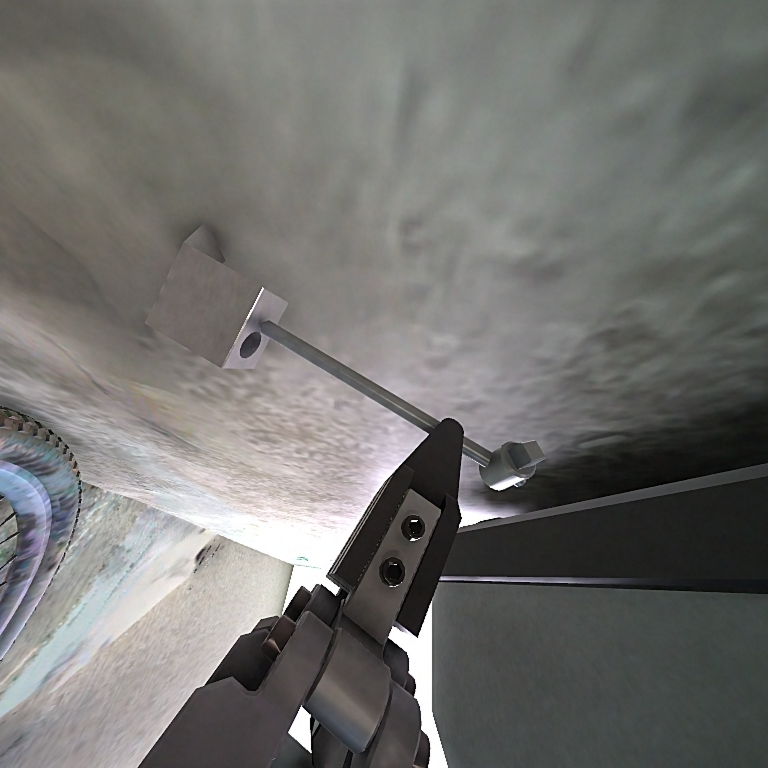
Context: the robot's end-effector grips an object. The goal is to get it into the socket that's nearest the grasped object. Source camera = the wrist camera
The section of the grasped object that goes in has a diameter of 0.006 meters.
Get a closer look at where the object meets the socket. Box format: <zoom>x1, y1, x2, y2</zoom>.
<zoom>220, 260, 330, 370</zoom>
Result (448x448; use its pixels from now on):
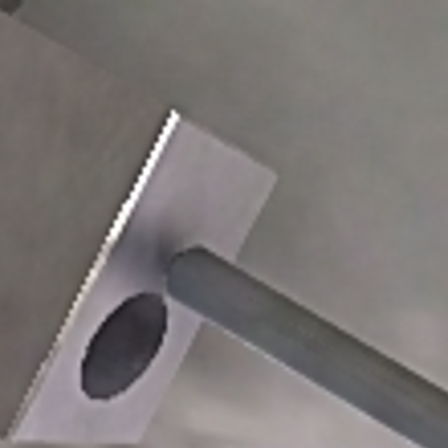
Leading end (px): (178, 267)
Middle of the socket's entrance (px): (125, 346)
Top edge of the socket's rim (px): (158, 294)
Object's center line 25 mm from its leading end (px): (391, 394)
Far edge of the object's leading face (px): (193, 277)
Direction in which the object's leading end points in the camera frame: [-0.85, -0.50, 0.12]
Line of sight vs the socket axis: 62 deg

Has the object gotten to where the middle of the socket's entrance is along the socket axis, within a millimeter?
Yes
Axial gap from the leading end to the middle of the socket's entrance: 0.4 mm
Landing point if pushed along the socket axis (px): (175, 265)

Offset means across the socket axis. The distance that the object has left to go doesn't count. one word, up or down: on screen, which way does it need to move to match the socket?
down

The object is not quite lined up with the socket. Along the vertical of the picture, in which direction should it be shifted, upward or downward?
Downward

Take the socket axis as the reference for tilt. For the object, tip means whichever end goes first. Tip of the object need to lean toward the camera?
Yes
